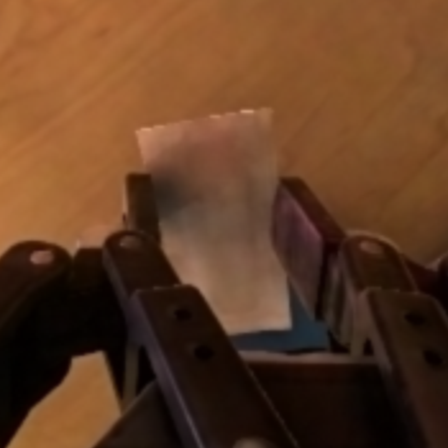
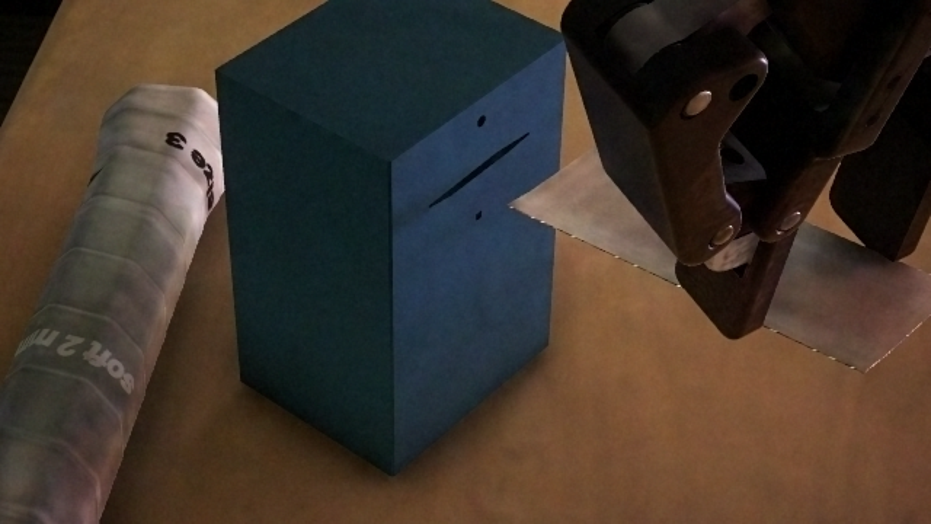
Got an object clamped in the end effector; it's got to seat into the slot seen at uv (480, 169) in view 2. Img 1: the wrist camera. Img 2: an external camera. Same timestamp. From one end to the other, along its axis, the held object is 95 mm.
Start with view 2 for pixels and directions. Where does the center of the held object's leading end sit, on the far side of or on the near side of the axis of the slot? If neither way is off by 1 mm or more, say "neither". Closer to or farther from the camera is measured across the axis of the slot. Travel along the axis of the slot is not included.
Far side
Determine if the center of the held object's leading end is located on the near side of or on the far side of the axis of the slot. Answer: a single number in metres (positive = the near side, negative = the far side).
-0.008
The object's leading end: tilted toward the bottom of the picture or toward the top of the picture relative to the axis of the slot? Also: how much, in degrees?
2° down
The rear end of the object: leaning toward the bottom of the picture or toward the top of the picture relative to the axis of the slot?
Up
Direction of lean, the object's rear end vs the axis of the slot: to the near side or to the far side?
Near side
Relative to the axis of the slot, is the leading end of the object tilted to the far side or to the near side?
Far side
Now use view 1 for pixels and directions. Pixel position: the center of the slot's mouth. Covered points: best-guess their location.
(277, 355)
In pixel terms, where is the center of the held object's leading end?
(239, 333)
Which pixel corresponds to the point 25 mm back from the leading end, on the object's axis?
(231, 288)
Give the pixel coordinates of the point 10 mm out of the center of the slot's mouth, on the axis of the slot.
(273, 336)
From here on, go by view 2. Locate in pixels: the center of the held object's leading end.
(557, 171)
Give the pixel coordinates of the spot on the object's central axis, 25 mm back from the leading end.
(642, 209)
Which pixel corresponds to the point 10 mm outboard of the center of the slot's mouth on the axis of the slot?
(513, 186)
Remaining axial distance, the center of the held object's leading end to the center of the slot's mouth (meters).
0.014 m
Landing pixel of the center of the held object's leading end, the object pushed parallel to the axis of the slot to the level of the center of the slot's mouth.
(510, 147)
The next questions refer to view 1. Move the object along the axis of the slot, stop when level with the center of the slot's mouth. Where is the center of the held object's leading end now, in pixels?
(246, 360)
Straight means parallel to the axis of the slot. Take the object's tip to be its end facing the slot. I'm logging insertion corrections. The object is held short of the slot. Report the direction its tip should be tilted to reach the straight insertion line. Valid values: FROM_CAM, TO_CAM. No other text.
TO_CAM
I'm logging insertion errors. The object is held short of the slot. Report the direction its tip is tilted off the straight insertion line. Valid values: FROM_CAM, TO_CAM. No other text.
FROM_CAM
